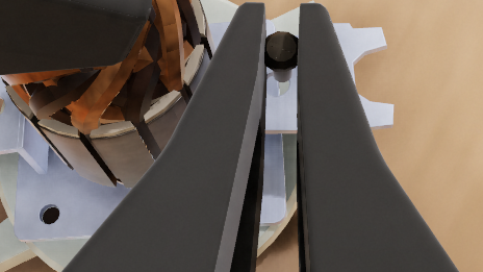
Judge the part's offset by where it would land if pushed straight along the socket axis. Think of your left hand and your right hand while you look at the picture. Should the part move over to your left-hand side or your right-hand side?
It should move over to the left-hand side.
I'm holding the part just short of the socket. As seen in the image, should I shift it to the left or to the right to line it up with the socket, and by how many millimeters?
To the left, 1.2 mm
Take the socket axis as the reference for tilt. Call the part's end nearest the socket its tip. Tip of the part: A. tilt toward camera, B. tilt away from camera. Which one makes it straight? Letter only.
A
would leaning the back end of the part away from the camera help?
yes
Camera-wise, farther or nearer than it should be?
Nearer
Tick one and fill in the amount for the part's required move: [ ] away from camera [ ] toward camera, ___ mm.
Away from camera, 4.6 mm
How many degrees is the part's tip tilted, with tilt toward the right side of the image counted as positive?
-3°
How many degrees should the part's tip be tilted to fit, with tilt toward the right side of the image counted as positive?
3°
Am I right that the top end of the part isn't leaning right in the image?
No
